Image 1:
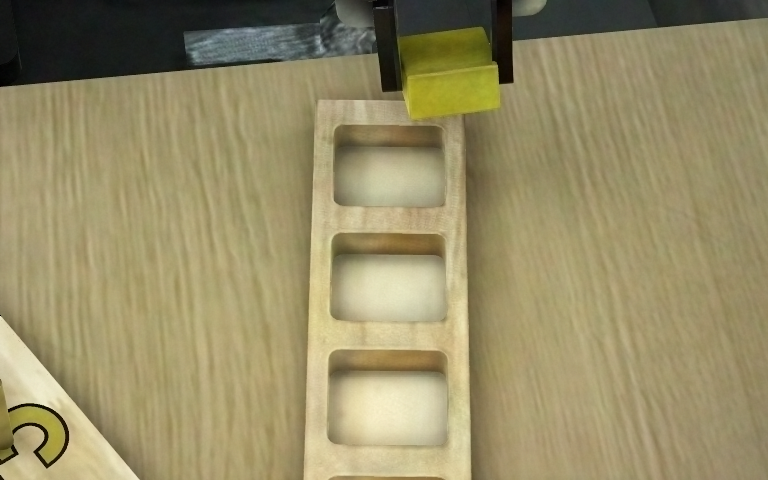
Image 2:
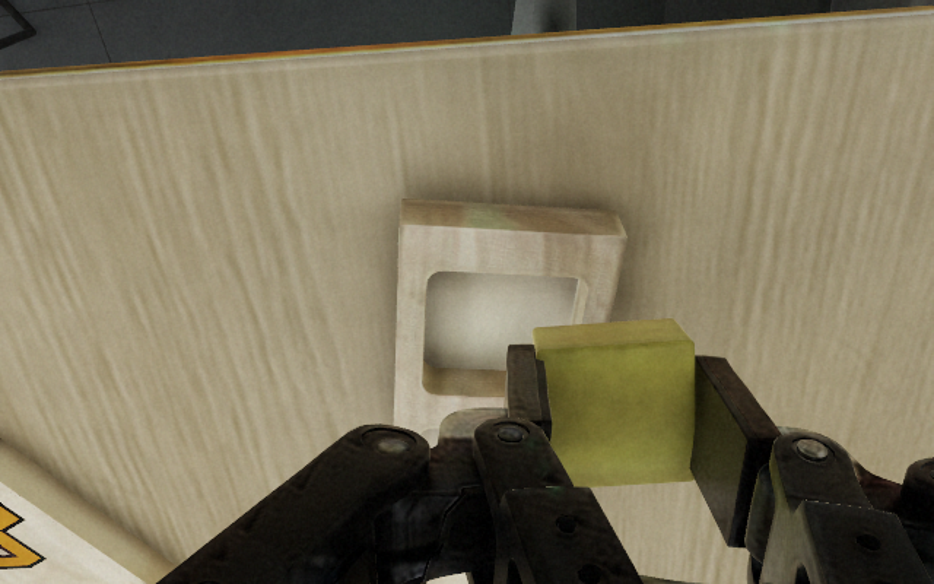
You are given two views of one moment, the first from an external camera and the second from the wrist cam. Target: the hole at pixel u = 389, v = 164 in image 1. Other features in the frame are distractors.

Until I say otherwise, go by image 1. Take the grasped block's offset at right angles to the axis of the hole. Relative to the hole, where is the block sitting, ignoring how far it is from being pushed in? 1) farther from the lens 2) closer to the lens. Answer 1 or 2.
1
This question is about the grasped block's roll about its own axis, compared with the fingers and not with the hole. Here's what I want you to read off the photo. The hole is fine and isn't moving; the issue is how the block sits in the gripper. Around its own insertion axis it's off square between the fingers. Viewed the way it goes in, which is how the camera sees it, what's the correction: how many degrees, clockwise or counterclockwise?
7.4 degrees clockwise
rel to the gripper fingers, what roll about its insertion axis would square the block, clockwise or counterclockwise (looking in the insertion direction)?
clockwise
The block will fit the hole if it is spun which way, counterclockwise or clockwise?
clockwise
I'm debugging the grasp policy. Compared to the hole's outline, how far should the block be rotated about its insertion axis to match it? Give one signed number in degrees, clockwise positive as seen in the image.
9.2°
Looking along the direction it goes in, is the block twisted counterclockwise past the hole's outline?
Yes.
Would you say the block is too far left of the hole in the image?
No
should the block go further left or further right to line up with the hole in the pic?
further left
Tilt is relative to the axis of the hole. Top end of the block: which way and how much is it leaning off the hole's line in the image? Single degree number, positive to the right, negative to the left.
-4.9°
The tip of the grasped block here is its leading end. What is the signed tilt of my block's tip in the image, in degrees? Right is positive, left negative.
4.9°
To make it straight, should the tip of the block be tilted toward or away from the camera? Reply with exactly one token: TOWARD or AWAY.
AWAY
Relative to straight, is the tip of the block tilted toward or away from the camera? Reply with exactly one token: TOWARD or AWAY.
TOWARD
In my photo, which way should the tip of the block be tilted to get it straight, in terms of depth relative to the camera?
Away from the camera
